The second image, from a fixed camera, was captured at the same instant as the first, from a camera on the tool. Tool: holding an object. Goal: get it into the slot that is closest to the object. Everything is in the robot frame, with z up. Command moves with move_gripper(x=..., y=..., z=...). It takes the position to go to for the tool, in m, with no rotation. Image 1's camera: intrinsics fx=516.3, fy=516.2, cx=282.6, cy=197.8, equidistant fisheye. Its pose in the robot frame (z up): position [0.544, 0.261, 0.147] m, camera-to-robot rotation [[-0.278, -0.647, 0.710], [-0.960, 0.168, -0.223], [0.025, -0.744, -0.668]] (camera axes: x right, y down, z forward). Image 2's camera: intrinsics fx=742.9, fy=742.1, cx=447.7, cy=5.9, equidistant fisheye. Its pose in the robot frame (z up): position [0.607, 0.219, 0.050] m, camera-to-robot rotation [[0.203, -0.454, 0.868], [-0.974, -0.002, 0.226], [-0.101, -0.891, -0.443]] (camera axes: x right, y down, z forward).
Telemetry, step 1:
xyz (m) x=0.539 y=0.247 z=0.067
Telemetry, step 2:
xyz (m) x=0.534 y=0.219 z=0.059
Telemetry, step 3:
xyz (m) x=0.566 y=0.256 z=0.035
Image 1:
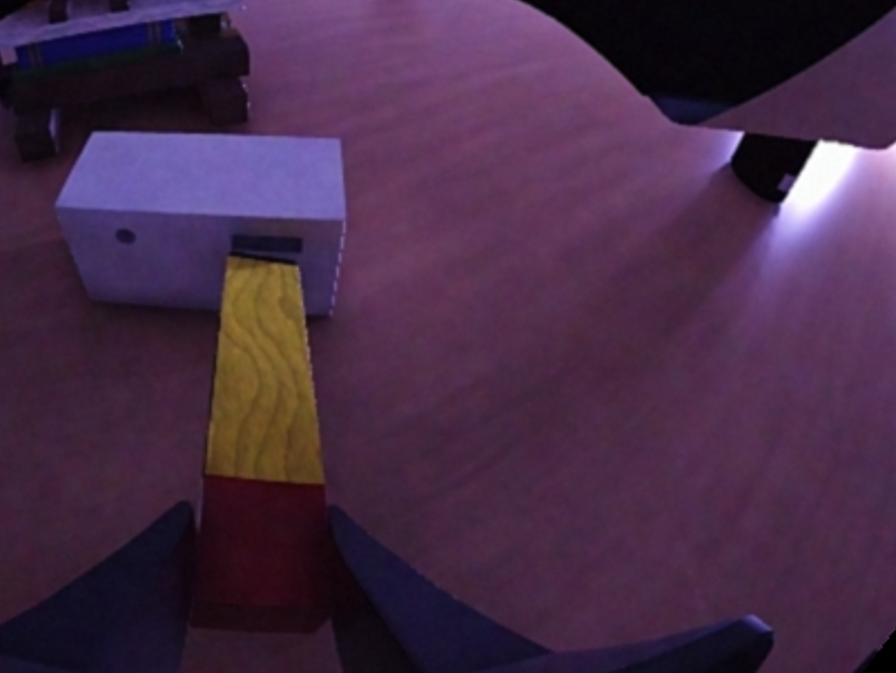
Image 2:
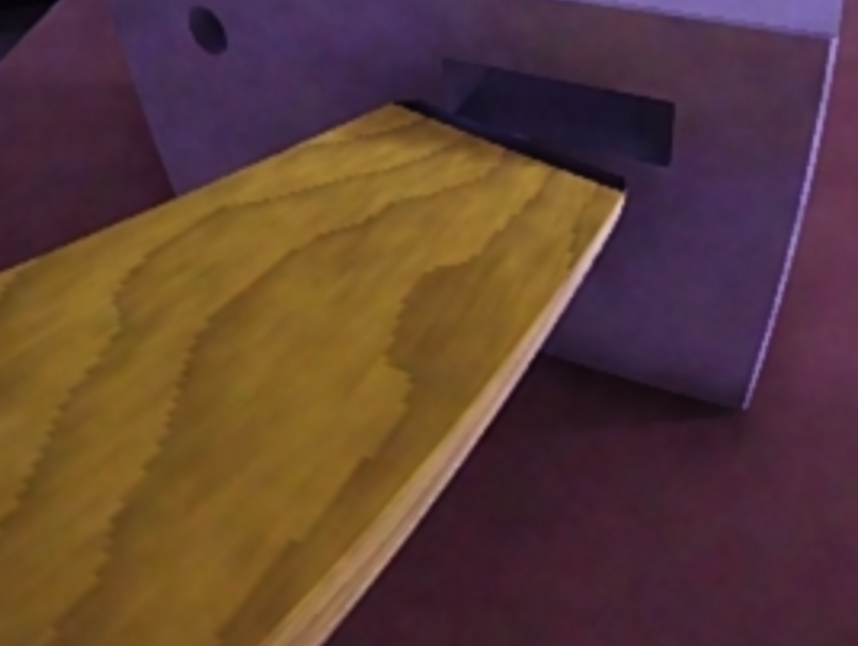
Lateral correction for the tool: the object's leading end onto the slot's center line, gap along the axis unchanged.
move_gripper(x=0.566, y=0.255, z=0.035)

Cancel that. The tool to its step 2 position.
move_gripper(x=0.534, y=0.219, z=0.059)
